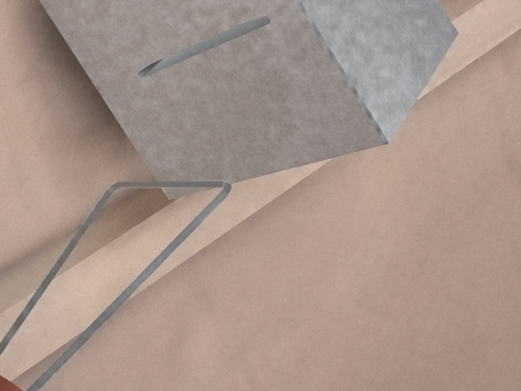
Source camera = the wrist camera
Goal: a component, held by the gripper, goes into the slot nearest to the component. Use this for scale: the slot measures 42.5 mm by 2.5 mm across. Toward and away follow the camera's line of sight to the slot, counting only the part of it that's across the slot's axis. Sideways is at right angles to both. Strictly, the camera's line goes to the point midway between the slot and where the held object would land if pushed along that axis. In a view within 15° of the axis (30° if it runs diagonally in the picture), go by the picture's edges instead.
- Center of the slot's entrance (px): (197,48)
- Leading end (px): (168,181)
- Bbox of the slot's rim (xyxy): [138, 18, 269, 75]
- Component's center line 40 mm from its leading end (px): (38,348)
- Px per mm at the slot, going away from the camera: 3.2
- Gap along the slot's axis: 38 mm
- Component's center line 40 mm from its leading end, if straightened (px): (43,319)
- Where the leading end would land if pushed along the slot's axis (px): (254,87)
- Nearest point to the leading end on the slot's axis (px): (106,134)
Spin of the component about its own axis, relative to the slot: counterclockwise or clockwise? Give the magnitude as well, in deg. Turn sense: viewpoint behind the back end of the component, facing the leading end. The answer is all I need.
Clockwise, 1°
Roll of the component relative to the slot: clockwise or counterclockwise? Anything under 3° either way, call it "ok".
ok
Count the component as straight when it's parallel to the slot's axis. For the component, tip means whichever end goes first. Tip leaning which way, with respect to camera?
Toward the camera.
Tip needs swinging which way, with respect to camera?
Away from the camera.
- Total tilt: 18°
